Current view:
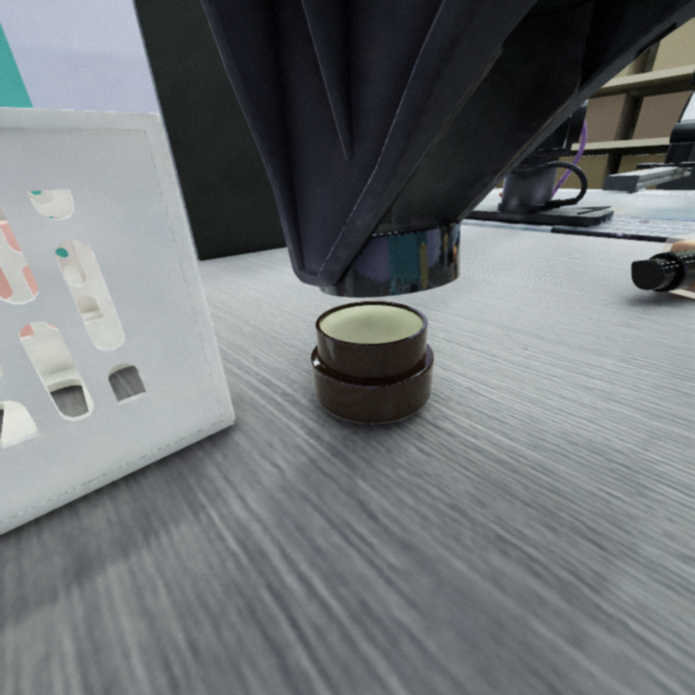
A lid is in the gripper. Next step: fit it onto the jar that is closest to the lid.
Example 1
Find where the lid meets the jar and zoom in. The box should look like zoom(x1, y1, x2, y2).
zoom(310, 120, 620, 430)
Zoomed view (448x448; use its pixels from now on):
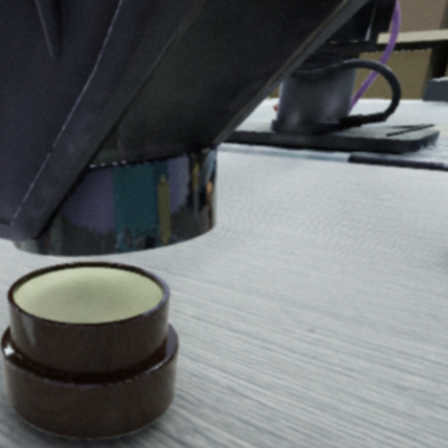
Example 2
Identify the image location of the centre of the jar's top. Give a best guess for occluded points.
[87, 289]
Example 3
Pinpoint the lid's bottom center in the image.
[111, 229]
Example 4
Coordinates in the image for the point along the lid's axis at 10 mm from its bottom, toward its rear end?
[108, 183]
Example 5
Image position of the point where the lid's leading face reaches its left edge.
[13, 240]
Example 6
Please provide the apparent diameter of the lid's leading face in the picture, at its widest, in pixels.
205 px
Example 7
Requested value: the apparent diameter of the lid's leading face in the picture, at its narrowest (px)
43 px
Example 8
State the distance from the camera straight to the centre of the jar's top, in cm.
12.5 cm
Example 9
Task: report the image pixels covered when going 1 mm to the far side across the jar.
1.6
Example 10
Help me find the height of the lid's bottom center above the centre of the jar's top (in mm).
16 mm
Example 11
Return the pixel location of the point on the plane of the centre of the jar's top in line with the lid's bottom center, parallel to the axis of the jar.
[111, 295]
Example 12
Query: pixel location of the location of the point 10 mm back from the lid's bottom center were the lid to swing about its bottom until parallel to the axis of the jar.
[112, 184]
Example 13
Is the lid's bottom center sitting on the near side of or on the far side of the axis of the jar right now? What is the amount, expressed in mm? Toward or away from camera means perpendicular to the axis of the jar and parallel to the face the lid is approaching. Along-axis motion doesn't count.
near side, 4 mm
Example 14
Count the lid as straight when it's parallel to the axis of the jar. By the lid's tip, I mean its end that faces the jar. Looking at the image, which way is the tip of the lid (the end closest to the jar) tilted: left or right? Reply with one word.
right
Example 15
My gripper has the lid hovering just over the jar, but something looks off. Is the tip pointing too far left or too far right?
Too far right.
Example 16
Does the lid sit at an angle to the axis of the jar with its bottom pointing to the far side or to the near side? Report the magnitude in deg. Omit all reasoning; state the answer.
near side, 5 deg
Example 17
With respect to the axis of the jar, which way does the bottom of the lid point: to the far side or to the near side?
near side
